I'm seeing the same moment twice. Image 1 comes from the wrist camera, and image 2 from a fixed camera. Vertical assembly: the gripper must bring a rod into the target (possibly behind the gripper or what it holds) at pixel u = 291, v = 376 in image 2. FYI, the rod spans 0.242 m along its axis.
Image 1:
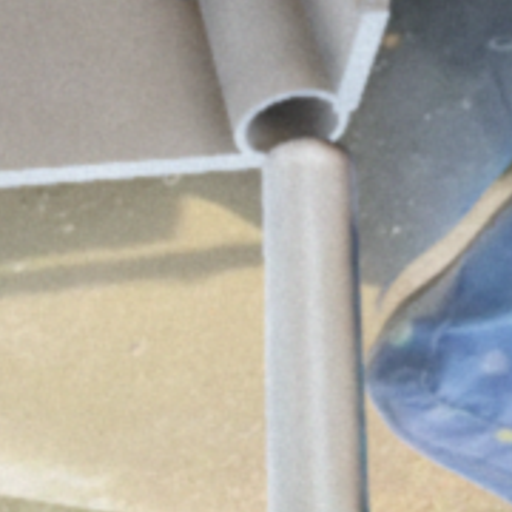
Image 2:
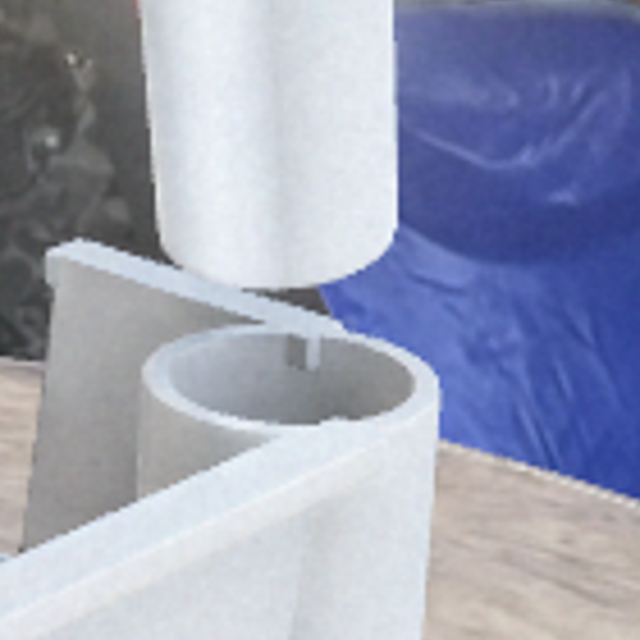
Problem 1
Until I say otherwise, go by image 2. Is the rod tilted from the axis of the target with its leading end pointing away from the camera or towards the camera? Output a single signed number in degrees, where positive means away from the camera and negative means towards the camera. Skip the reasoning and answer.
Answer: 11
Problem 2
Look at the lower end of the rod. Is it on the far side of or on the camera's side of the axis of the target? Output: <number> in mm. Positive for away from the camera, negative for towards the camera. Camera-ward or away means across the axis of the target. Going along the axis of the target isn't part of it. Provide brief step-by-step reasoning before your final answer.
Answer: Image 2: leading end at (277, 230), target at (291, 376)
Image 1: leading end at (309, 164), target at (292, 127)
Let g be the gap along the axis, d the offset away from image 2's camera, and s the offset to the right in image 2
s ≈ -1.2 mm
In image 2 it looks 8.5 mm out along the axis: 0.93 g + 0.36 d = 8.5
In image 1 it looks 1.0 mm across the axis (right is positive): 0.96 d + 0.29 s = 1.0
Solving: g = 8.6 mm, d = 1.4 mm
Final answer: 1.4
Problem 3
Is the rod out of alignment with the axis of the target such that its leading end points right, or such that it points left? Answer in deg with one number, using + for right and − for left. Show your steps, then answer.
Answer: Leading end at (277, 230)
10 mm back along its center line: (269, 74)
If it were straight, that would be at (285, 63)
The difference has a component of 14.7 px left
At about 17.32 px/mm, that's 14.7 / 17.32 = 0.8 mm
Its back end leans asin(0.8 / 10) = 5° that way, so its leading end points right
Final answer: 5
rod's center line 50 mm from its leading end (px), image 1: (317, 455)
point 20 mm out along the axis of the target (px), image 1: (321, 232)
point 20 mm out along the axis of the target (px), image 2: (307, 46)
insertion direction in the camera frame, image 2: [-0.05, 0.85, 0.52]
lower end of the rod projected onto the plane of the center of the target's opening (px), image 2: (271, 366)
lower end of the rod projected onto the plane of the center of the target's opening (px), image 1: (296, 119)
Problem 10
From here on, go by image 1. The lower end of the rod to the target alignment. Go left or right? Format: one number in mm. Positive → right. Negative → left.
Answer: -1.0
